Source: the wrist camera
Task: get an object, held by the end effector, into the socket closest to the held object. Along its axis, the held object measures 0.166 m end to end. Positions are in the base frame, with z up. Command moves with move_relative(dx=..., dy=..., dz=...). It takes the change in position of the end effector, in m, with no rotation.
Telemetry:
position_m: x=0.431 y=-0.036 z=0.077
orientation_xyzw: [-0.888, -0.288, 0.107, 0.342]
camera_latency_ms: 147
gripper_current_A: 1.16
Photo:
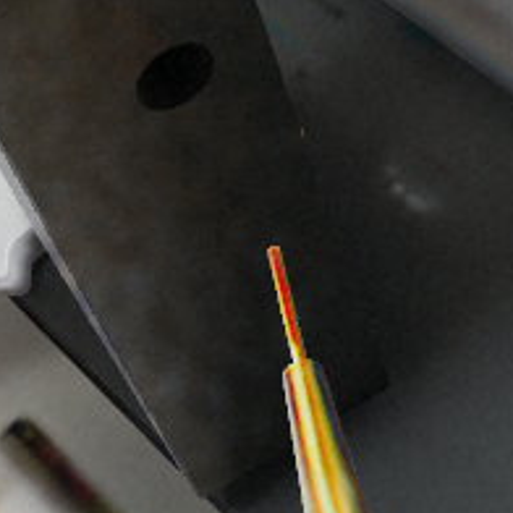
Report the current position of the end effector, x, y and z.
x=0.431 y=-0.036 z=0.077
